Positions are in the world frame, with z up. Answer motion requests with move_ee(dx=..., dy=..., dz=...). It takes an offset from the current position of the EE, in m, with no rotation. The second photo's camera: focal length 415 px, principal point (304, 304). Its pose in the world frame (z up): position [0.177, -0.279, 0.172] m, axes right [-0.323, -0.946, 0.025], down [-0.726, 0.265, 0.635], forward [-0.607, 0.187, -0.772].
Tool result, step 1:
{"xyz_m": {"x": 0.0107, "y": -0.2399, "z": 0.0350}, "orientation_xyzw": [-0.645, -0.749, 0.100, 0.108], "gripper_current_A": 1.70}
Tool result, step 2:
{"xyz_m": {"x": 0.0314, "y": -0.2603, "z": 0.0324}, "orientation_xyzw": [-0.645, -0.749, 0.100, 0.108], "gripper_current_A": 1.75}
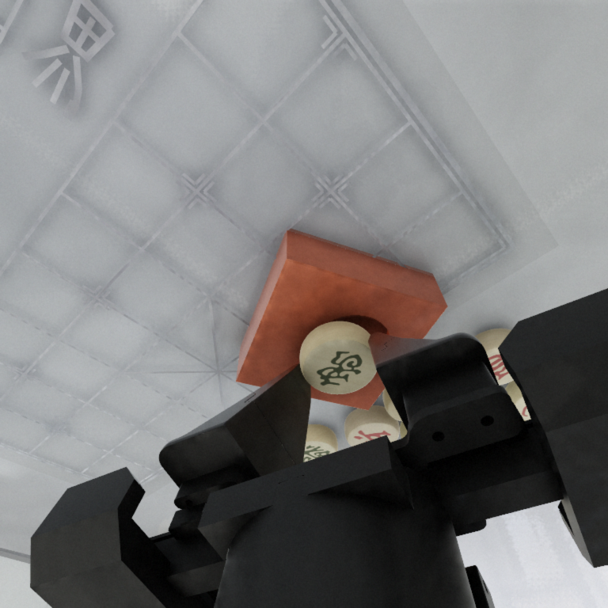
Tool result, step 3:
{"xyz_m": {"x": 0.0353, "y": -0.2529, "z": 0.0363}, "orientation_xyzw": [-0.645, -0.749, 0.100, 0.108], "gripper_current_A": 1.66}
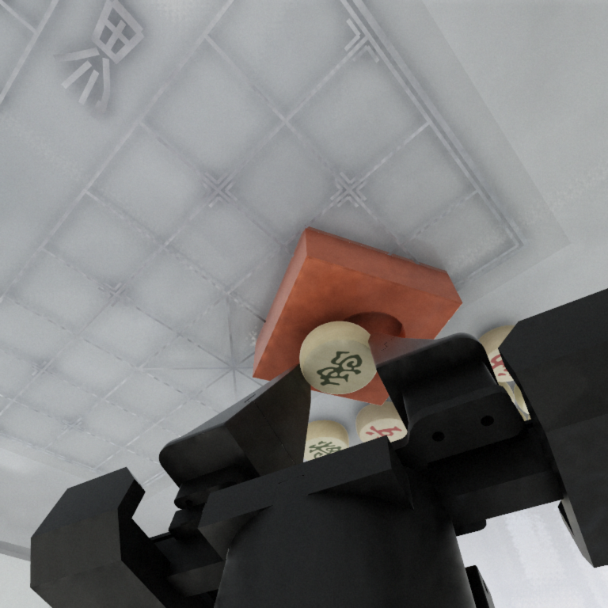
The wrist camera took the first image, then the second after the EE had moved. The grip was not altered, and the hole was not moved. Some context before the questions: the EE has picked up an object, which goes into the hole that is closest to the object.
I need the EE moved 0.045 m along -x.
move_ee(dx=-0.0450, dy=0.0000, dz=0.0000)
